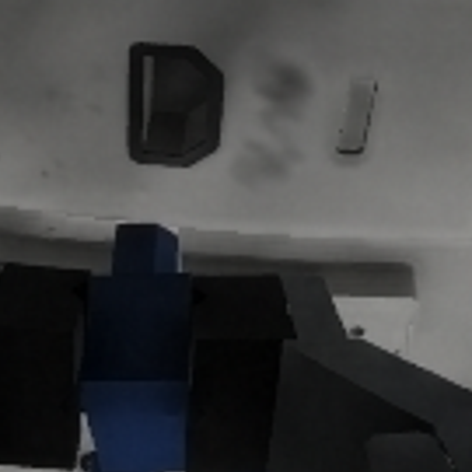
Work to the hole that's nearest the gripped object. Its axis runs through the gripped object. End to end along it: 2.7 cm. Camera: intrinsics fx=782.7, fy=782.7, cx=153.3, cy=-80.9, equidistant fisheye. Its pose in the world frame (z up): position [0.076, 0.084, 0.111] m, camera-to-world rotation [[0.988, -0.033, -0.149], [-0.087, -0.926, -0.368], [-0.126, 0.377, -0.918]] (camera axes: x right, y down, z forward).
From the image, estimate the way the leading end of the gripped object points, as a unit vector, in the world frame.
[-0.09, -0.01, -1.00]
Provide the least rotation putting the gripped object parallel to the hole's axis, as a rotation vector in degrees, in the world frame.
[1, -5, 0]
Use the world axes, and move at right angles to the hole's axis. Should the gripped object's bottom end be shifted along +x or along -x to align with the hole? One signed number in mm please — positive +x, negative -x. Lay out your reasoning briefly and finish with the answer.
Move right ≈ -0.9 mm, along [0.98, -0.21, 0.00]
Move farther from the camera ≈ -11.6 mm, along [-0.21, -0.98, 0.00]
x: -0.9 × 0.98 + -11.6 × -0.21 = 1.6 mm
Answer: 1.6
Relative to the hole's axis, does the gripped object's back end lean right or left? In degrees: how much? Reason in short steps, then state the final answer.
Leading end at (152, 268)
20 mm back along its center line: (145, 384)
If it were straight, that would be at (131, 385)
The difference has a component of 14.1 px right
At about 8.41 px/mm, that's 14.1 / 8.41 = 1.7 mm
Its back end leans asin(1.7 / 20) = 5° that way, so its leading end points left
Answer: right, 5°
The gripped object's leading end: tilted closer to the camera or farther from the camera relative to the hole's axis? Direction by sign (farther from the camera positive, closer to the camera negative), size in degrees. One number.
2
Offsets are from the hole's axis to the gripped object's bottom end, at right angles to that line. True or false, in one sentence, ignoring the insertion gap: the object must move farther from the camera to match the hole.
False, it must not move farther from the camera.
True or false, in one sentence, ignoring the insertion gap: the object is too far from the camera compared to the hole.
True, it is too far from the camera.
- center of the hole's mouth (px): (174, 109)
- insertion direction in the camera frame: [0.13, -0.38, 0.92]
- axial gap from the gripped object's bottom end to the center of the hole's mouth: 22.3 mm
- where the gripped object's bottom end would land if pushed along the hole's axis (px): (170, 166)
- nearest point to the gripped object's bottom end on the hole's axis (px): (156, 208)
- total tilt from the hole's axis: 5°
